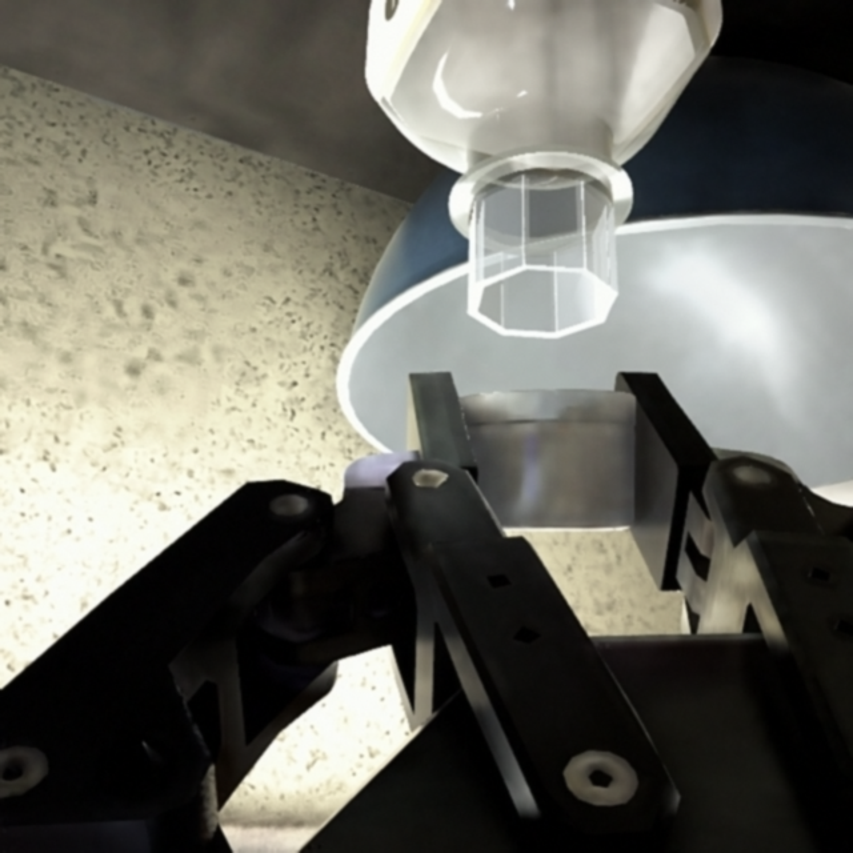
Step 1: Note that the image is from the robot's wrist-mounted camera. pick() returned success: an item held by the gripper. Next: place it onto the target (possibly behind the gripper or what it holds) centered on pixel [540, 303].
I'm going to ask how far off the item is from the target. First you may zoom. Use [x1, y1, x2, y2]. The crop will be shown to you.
[320, 210, 690, 580]
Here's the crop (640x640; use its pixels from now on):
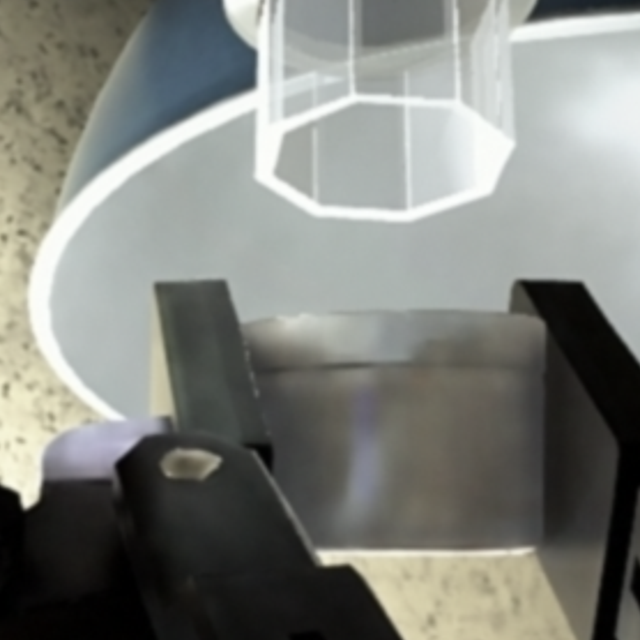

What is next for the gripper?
Tilt the item's tail end 17° to the near side, pivoting on its leading end. Then push it straight on.

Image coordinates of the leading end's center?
(380, 328)

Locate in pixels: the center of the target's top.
(381, 161)

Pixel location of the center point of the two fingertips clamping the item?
(360, 367)

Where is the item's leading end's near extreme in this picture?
(380, 308)

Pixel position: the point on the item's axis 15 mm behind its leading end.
(383, 483)

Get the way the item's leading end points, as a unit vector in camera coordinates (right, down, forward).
[-0.01, -1.00, 0.08]

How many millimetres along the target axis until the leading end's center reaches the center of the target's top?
18 mm

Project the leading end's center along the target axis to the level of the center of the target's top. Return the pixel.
(378, 162)

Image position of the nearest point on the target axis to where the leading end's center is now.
(384, 327)

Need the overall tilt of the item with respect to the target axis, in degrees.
17
